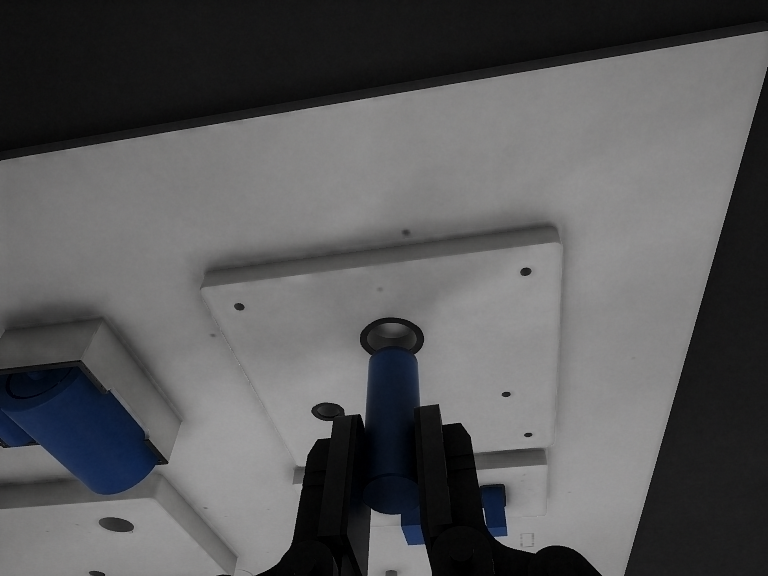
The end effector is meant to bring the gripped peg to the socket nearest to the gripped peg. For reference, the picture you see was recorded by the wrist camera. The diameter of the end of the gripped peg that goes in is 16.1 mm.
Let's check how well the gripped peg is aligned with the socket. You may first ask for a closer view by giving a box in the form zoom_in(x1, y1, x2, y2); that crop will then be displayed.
zoom_in(160, 236, 500, 576)
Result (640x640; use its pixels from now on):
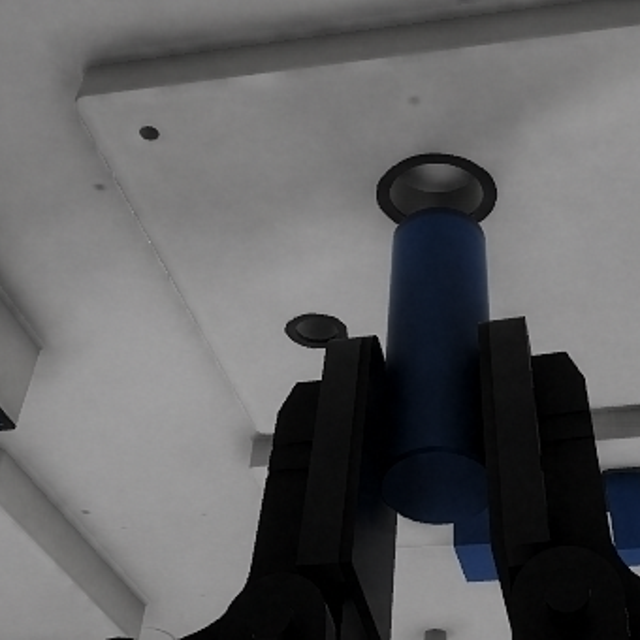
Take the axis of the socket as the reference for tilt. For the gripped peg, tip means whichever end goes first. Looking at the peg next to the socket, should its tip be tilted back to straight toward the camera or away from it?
Its tip should be tilted back toward the camera.
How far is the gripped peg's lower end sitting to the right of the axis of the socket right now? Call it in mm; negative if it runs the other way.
0.5
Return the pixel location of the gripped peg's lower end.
(439, 241)
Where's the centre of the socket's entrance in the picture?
(436, 195)
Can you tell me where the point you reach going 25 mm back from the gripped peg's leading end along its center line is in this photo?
(438, 348)
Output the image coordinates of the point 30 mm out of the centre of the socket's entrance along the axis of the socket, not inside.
(435, 337)
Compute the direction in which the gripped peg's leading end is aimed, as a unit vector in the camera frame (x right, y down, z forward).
[0.02, -0.54, 0.84]
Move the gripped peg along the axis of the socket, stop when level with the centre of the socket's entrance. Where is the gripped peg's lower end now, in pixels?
(439, 193)
